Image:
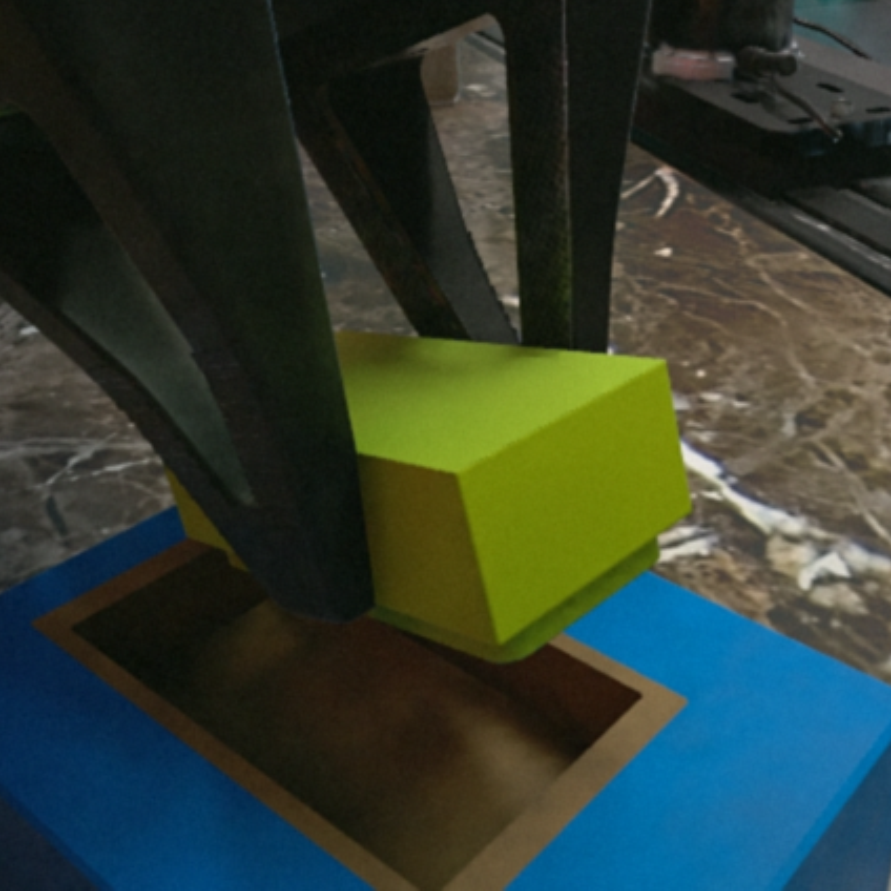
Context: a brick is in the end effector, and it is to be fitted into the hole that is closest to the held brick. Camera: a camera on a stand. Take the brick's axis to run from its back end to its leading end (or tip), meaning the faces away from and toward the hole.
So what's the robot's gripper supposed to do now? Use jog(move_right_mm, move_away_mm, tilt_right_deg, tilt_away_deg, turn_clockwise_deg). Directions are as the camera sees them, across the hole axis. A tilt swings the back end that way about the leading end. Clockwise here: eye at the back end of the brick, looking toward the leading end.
jog(-11.8, -1.4, 8, -12, -3)

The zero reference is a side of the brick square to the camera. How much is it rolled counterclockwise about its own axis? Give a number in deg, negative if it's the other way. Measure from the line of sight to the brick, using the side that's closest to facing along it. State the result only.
32.8
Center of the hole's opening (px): (347, 660)
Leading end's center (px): (431, 559)
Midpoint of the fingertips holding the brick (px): (444, 534)
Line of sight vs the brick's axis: 65.5°
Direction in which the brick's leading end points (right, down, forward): [0.17, 0.93, 0.32]
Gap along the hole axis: 12.8 mm
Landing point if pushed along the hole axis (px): (439, 637)
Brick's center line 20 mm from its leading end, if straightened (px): (418, 423)
